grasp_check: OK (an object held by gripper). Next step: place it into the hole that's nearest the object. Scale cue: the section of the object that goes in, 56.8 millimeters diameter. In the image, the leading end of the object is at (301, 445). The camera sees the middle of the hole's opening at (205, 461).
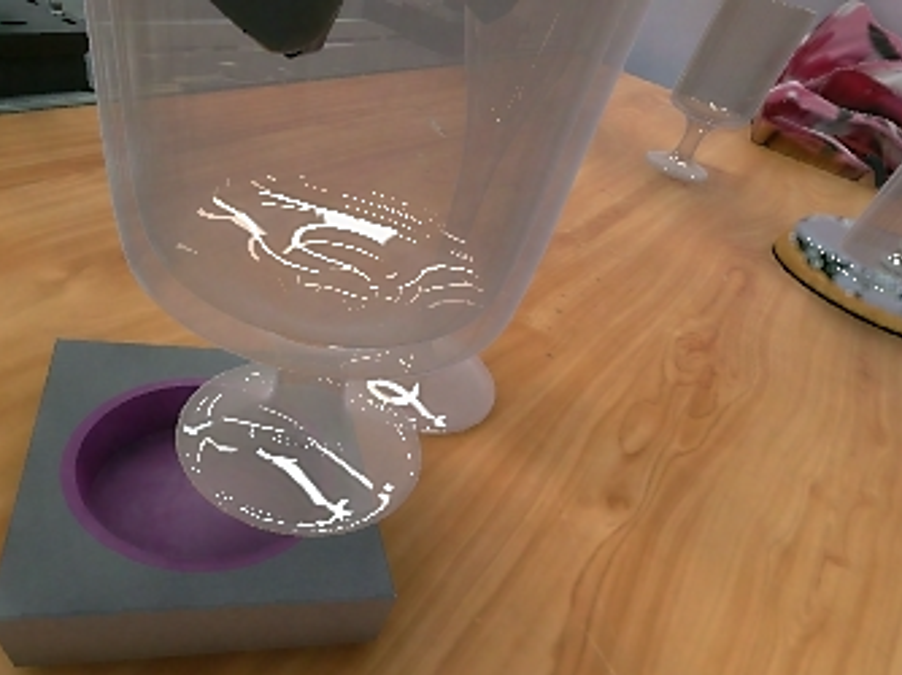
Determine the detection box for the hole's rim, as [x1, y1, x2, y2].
[75, 385, 322, 560]
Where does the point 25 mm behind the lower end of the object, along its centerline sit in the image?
(314, 355)
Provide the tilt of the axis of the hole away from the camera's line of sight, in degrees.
44
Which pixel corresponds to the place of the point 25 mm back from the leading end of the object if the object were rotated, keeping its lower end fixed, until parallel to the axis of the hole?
(316, 356)
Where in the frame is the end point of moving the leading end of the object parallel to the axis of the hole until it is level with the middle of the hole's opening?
(294, 486)
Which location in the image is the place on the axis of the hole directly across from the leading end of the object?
(205, 417)
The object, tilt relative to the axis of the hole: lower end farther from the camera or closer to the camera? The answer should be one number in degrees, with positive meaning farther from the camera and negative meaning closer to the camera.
-1
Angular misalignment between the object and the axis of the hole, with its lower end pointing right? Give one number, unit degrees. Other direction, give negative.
1
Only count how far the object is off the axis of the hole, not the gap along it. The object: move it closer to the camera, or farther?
Farther
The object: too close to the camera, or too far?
Too close
